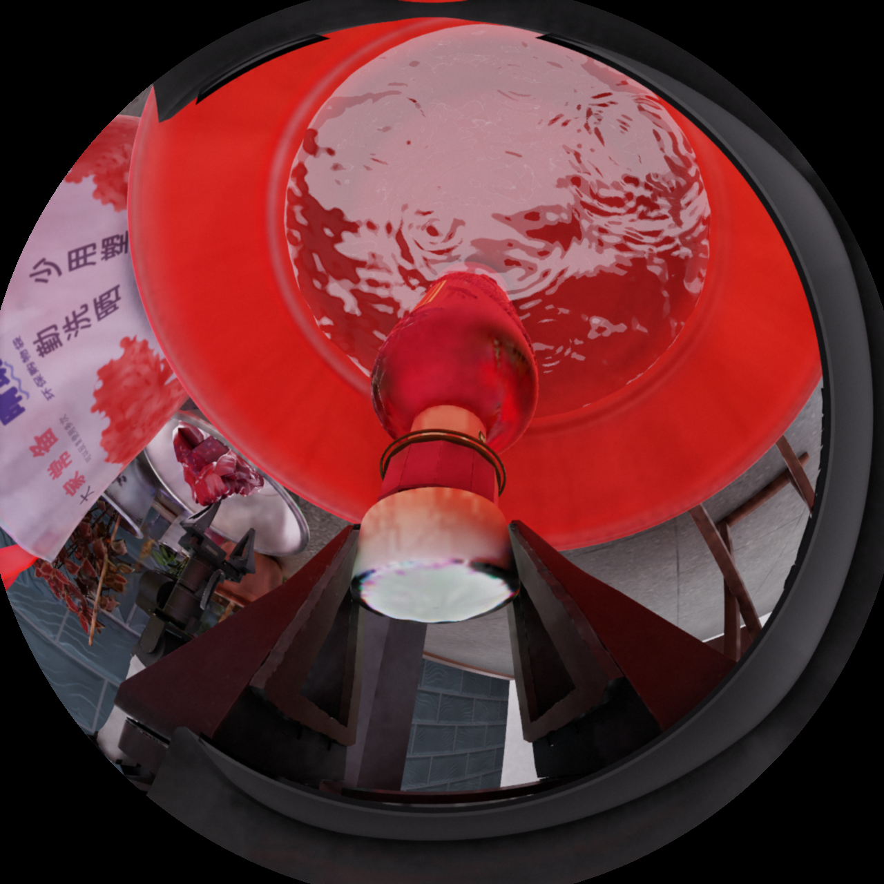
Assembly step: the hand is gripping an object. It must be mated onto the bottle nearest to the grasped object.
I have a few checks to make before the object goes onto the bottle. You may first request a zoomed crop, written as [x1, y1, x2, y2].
[310, 430, 520, 640]
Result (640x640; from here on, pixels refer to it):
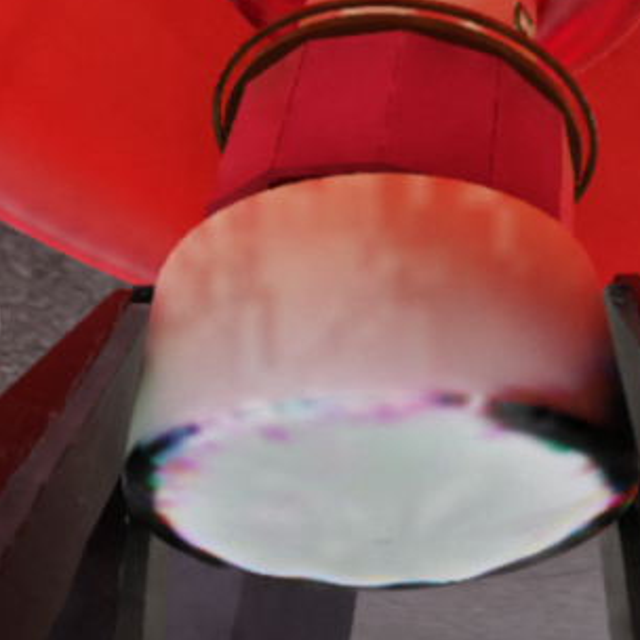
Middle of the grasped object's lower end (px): (377, 317)
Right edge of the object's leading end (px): (591, 321)
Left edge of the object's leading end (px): (155, 303)

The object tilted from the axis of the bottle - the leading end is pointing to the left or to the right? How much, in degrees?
8° left

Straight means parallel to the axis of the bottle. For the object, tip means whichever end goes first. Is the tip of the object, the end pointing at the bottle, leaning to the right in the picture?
No
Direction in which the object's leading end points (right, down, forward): [-0.03, -0.64, 0.77]
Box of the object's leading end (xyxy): [155, 169, 598, 419]
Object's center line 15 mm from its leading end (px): (380, 447)

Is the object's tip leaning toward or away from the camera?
It's leaning away from the camera.
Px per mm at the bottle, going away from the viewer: 5.1
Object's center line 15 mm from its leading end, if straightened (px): (356, 449)
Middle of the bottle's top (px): (380, 285)
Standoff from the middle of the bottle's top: 4.1 mm
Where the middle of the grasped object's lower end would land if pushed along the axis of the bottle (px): (382, 284)

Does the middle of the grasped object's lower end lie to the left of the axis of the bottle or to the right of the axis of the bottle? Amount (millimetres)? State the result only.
0.2 mm right
